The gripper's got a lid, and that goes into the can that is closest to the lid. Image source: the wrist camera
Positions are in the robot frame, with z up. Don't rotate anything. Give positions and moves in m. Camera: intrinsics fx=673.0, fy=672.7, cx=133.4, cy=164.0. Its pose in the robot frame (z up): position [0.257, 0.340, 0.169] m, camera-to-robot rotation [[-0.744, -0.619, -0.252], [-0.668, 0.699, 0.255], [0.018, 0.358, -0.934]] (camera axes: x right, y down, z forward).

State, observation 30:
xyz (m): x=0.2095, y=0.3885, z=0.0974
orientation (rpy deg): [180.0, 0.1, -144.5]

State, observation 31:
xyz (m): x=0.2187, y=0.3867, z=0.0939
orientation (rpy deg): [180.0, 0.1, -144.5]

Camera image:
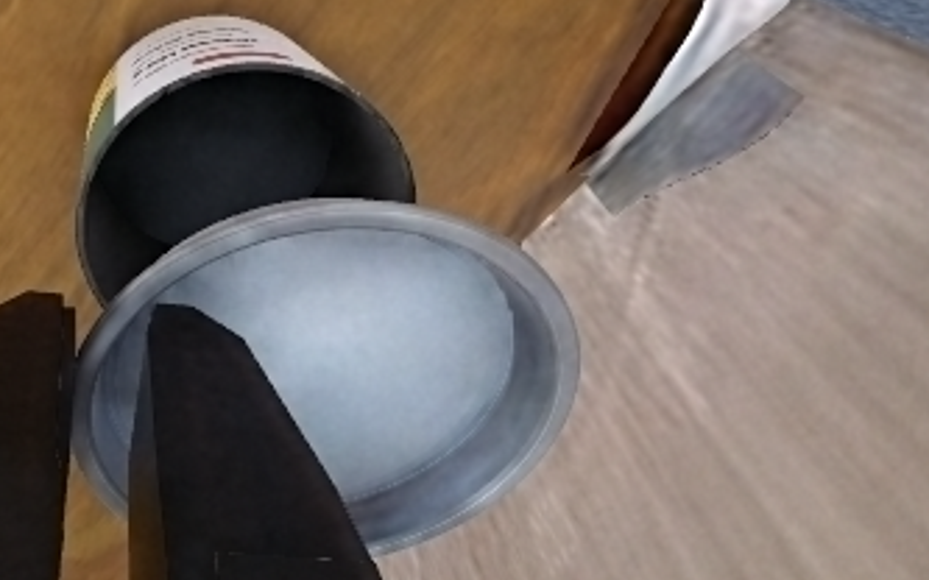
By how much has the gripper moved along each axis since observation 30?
x=0.0092, y=-0.0018, z=-0.0035
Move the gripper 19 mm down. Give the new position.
x=0.2187, y=0.3867, z=0.0749
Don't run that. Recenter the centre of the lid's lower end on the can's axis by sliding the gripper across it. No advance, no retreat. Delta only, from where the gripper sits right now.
x=0.0050, y=-0.0020, z=0.0000
